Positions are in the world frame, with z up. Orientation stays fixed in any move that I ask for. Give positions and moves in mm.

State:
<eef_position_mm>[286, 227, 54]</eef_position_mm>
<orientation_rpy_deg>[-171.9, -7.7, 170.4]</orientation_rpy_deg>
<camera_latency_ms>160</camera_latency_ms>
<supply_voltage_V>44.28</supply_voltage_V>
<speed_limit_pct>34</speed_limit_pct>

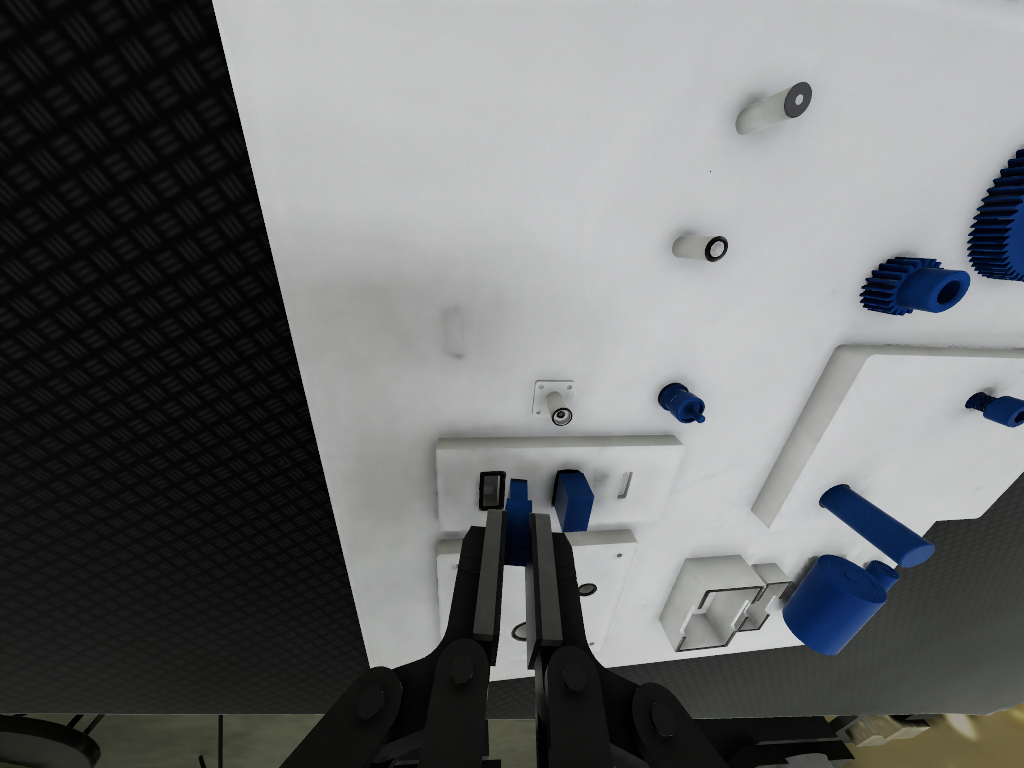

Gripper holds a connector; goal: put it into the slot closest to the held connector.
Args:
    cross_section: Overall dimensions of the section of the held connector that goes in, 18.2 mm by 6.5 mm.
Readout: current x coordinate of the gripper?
286 mm
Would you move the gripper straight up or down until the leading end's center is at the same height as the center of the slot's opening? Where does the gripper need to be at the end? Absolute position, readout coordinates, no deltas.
[286, 227, 37]
